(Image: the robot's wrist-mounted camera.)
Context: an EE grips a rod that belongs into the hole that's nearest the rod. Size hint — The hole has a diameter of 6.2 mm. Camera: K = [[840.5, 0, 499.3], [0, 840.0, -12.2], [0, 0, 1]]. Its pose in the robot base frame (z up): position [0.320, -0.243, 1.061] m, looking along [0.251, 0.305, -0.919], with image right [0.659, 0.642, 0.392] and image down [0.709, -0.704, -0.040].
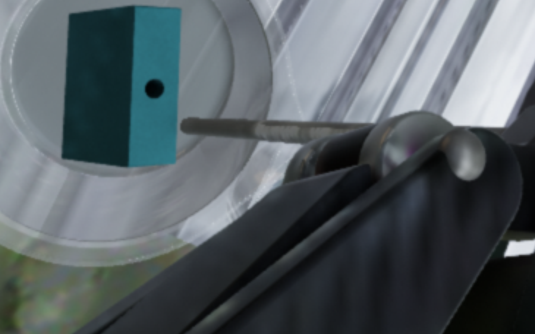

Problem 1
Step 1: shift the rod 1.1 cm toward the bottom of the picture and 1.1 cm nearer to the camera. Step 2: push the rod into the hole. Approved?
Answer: Not yet. That move goes the wrong way. Swing the rod's rear end 13° further from the camera, pivoting on its leading end. Shift the rod 1.1 cm toward the top of the picture and 1.1 cm nearer to the camera. Then slide it straight in.
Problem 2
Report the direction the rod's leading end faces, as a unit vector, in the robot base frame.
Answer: [-0.11, -0.22, -0.97]
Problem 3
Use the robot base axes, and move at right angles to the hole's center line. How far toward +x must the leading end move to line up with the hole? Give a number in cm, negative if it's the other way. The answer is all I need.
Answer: -1.5
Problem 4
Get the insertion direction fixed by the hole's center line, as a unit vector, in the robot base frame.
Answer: [-0.28, -0.34, -0.90]
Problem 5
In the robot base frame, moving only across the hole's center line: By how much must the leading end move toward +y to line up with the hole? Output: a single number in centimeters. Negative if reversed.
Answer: 0.3
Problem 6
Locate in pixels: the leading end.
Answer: (186, 125)
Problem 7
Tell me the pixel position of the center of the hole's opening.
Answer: (154, 88)
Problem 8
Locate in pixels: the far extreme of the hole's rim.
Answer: (164, 89)
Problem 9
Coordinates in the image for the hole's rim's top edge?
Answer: (155, 78)
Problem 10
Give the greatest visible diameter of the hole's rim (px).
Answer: 20
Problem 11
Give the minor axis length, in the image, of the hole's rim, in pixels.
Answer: 19
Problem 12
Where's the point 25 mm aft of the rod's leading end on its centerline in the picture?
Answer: (211, 127)
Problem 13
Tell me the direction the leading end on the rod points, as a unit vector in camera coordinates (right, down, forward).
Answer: [-0.59, 0.11, 0.80]
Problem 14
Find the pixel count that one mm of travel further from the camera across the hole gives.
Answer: 3.1
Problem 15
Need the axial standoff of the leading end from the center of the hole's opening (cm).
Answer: 0.1
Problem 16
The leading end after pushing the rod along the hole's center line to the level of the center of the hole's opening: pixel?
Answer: (184, 125)
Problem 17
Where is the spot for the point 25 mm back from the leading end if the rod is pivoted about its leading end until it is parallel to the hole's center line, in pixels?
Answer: (228, 128)
